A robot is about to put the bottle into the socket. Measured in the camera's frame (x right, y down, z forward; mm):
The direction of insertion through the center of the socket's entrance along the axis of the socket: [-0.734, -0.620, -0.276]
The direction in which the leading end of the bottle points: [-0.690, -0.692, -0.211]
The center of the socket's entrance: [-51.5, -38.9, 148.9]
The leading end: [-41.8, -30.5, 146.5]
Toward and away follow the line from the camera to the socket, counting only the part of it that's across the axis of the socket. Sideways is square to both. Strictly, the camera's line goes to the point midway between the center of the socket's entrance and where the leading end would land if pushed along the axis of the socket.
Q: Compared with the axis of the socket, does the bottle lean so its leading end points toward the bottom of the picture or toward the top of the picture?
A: Up
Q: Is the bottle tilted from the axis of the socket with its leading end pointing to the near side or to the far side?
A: Far side
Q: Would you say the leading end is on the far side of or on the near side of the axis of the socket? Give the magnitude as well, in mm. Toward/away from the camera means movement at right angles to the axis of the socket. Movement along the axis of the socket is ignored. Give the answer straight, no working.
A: 5.8 mm to the near side
